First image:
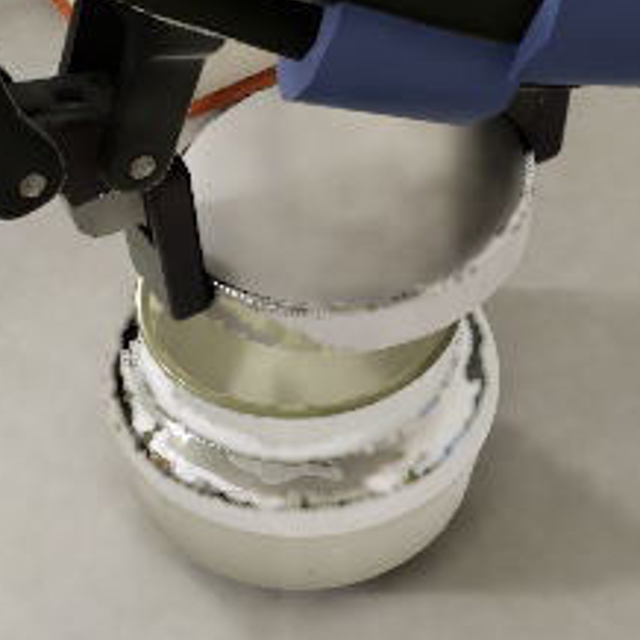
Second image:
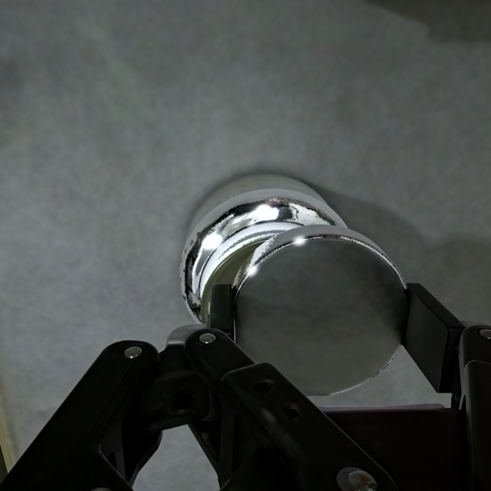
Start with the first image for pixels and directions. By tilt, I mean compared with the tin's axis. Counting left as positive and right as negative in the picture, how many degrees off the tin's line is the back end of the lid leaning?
4°
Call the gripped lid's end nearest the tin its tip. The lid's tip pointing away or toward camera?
toward
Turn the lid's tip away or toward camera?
away
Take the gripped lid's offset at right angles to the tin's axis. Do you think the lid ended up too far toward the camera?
No
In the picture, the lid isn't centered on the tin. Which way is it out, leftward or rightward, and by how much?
Rightward, 7.9 mm
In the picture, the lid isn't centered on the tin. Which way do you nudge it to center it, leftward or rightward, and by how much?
Leftward, 7.9 mm
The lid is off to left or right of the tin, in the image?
Right
